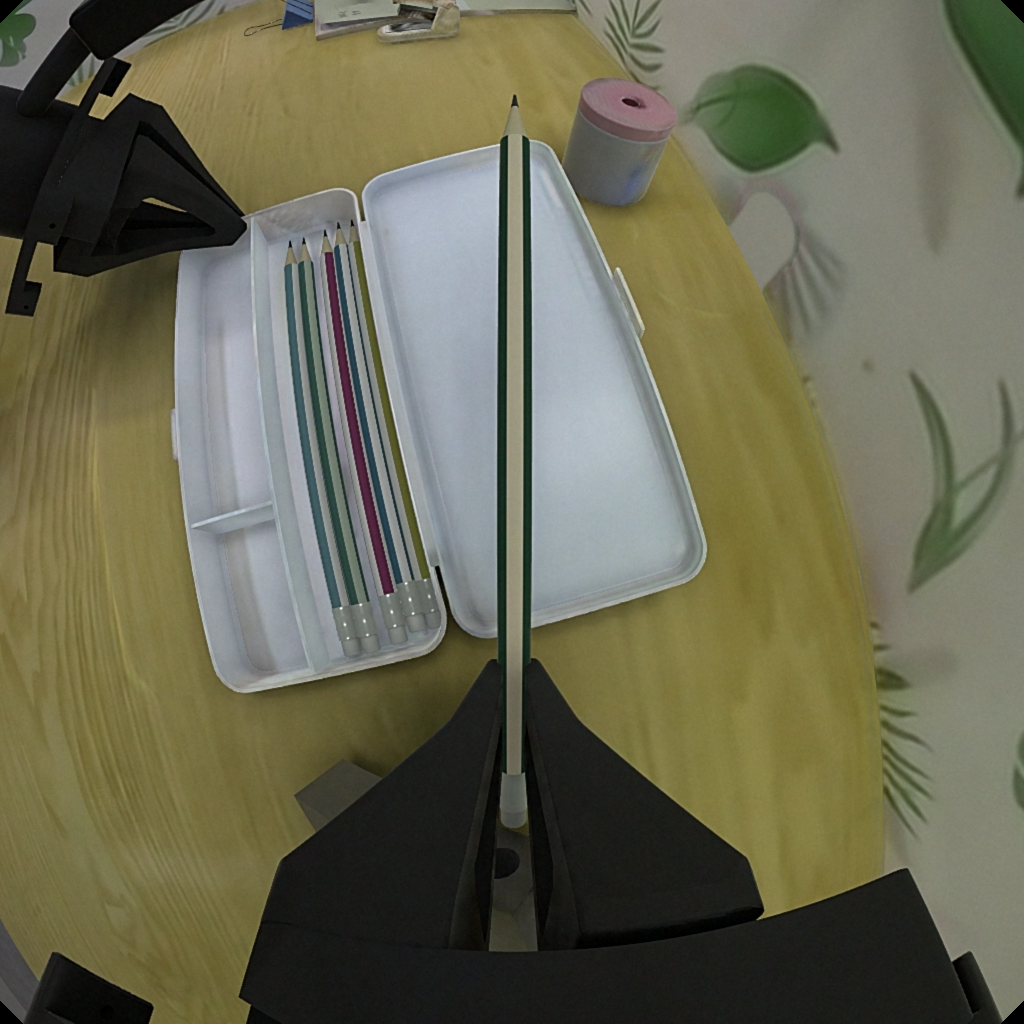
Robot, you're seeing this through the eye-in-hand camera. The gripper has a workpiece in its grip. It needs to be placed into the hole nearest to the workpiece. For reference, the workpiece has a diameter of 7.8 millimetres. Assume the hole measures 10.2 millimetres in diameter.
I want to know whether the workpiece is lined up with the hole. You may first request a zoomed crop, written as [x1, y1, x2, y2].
[400, 720, 620, 940]
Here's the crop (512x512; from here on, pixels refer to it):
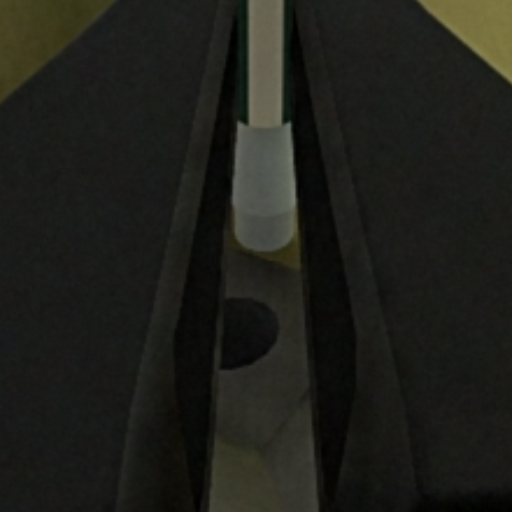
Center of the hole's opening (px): (231, 333)
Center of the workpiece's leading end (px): (264, 236)
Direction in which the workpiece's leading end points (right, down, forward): [0.00, 1.00, 0.07]
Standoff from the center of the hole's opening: 1.7 mm
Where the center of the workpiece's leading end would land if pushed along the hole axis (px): (267, 246)

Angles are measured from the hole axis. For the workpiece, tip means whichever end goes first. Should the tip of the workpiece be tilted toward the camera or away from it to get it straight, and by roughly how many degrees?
Away from the camera, 4°

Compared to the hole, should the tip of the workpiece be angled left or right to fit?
Right.

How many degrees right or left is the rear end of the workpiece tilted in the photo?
14° right.

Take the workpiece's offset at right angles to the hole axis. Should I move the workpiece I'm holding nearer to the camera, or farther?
I should move it nearer.
